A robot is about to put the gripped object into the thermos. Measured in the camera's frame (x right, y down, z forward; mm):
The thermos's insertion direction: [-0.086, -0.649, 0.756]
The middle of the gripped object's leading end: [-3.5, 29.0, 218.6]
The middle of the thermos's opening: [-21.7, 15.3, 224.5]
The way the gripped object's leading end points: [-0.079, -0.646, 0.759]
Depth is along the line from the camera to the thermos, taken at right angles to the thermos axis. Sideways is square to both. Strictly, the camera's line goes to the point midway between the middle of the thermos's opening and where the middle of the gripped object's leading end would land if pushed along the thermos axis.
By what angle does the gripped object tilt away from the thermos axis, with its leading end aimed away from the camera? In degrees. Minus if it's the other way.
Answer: +0.3
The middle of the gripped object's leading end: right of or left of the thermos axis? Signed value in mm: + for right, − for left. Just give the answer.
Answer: +17
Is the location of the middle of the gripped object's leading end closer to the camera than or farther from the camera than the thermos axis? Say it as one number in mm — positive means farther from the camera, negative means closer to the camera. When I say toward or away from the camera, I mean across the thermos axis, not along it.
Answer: +7
